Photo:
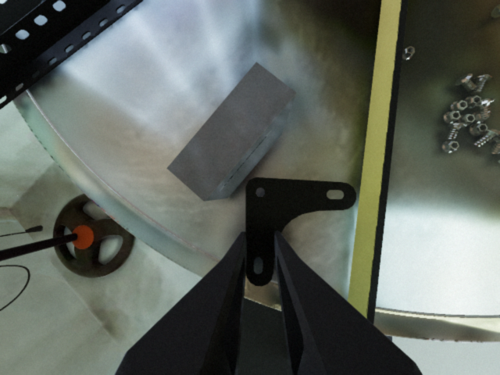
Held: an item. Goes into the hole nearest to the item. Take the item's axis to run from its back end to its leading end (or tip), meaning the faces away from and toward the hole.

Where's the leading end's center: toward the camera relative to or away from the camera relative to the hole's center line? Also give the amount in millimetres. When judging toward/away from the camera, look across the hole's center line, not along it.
Can't tell exactly from this view: probably between 5.0 mm toward and 9.0 mm away. I'd look again from closer, or from another side.

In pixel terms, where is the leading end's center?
[249, 180]

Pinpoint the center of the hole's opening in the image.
[245, 161]

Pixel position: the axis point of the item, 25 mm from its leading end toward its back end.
[274, 206]

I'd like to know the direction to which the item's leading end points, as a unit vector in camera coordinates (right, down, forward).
[-0.68, -0.73, 0.05]

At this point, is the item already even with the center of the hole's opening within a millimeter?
No

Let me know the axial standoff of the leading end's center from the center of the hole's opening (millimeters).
10.9 mm

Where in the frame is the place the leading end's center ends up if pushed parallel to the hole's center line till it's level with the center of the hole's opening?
[237, 170]

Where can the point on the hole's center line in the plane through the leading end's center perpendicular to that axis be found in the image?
[257, 170]
